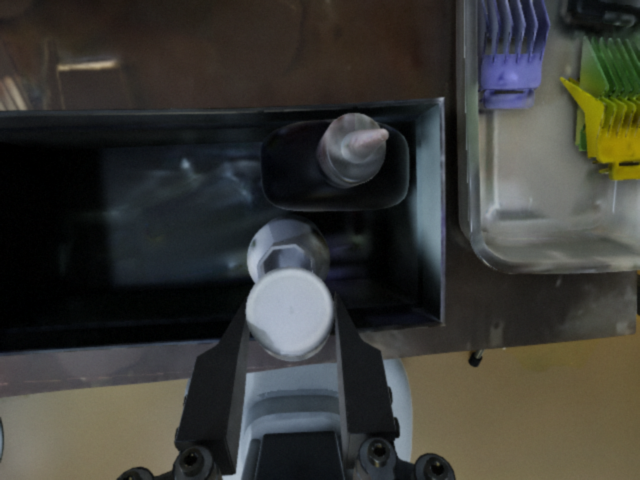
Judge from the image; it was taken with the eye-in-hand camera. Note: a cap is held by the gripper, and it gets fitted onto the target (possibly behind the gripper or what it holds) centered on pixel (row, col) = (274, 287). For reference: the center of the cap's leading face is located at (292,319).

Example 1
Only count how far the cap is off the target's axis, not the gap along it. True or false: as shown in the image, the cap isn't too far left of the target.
True
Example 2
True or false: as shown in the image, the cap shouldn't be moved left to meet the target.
False
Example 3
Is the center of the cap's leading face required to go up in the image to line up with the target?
yes
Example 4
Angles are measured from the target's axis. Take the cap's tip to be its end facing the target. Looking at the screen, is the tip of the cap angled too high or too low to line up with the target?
Too low
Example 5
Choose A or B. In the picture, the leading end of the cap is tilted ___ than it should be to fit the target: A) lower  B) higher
A
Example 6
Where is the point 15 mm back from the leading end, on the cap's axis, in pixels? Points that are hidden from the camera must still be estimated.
(291,312)
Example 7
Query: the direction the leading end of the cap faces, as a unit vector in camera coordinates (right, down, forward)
[-0.05, 0.36, 0.93]
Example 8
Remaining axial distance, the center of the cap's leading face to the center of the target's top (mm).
Unclear when looking along the axis: about 3 to 21 mm. A side view would settle it.
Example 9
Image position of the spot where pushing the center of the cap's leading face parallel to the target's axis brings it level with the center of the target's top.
(292,306)
